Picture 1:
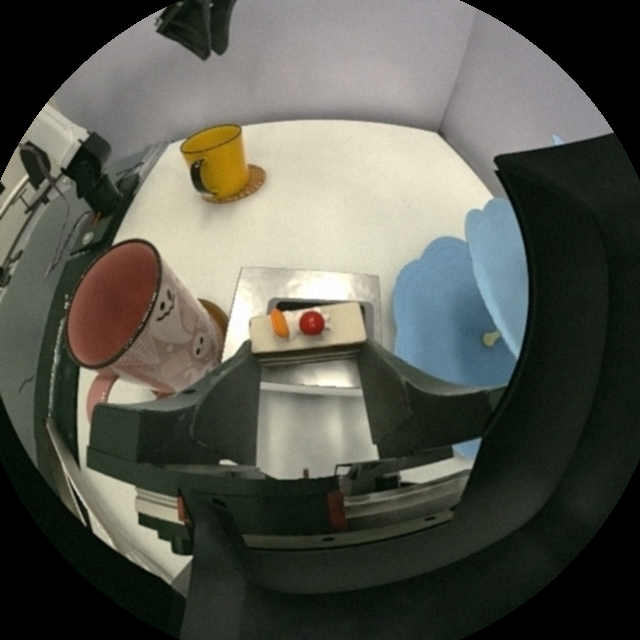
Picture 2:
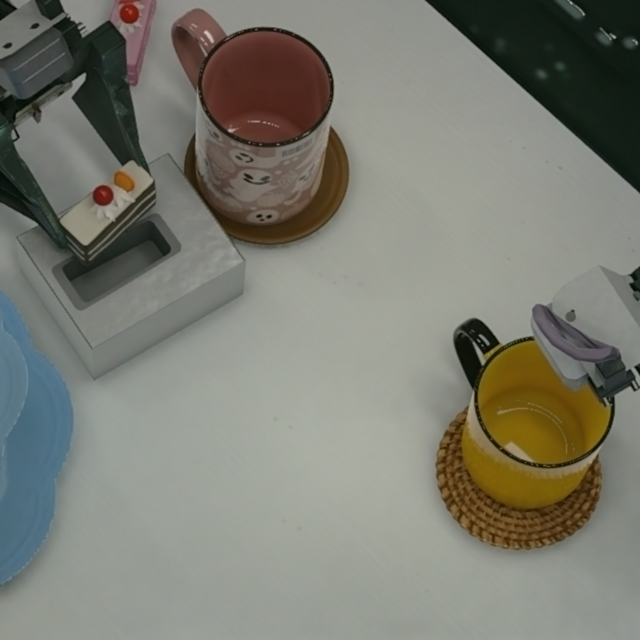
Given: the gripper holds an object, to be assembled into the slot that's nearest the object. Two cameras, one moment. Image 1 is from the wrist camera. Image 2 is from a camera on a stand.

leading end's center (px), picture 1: (306, 346)
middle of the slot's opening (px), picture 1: (320, 320)
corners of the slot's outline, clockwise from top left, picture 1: (277, 298), (365, 305), (365, 342), (271, 336)
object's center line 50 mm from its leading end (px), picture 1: (306, 315)
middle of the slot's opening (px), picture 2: (117, 260)
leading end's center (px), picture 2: (109, 223)
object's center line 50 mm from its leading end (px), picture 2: (107, 190)
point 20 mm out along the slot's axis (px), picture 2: (116, 246)
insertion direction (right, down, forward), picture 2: [-0.07, 0.40, 0.91]
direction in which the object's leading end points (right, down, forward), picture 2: [-0.06, 0.37, 0.93]
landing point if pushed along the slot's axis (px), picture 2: (109, 227)
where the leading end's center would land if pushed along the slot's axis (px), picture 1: (306, 349)
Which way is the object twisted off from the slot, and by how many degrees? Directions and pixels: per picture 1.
Counterclockwise, 11.8°
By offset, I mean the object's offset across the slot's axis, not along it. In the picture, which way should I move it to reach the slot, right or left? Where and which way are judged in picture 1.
right
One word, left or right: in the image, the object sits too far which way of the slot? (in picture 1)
left
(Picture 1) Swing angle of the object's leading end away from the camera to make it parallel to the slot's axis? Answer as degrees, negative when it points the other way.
1.3
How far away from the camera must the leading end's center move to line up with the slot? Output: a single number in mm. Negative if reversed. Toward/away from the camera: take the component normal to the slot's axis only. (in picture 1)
22
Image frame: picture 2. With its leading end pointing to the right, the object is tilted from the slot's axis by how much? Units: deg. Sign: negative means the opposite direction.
0.2
